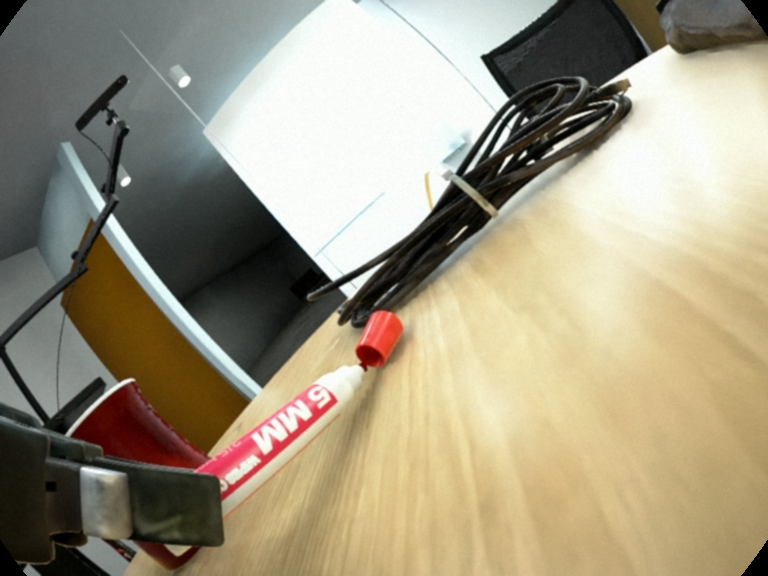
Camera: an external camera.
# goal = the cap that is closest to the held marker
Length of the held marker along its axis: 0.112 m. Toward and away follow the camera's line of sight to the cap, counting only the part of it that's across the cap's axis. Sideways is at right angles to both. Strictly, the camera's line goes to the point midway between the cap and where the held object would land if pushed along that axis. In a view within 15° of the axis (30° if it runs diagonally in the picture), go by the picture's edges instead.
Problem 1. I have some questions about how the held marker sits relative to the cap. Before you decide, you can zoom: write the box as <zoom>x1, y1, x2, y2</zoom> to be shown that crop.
<zoom>310, 320, 420, 430</zoom>
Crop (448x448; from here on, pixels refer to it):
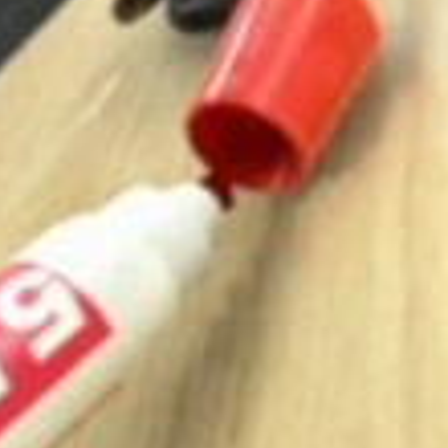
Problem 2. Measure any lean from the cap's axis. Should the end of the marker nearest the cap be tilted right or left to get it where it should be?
left
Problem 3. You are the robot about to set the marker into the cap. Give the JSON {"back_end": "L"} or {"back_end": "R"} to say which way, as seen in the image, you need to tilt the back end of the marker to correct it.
{"back_end": "R"}
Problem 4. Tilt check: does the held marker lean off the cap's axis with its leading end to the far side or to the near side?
far side
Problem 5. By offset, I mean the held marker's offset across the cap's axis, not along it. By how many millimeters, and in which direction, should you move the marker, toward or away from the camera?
4.3 mm toward the camera
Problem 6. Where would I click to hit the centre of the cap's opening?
(242, 148)
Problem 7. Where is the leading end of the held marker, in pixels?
(225, 178)
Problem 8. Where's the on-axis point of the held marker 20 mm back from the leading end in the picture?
(118, 271)
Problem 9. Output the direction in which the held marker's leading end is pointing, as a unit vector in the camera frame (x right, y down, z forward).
[0.52, -0.32, 0.79]
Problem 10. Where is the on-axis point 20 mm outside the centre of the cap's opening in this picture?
(169, 278)
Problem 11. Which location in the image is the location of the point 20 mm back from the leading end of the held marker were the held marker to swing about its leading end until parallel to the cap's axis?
(152, 308)
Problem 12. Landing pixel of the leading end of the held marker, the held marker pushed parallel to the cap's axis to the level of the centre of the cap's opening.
(231, 167)
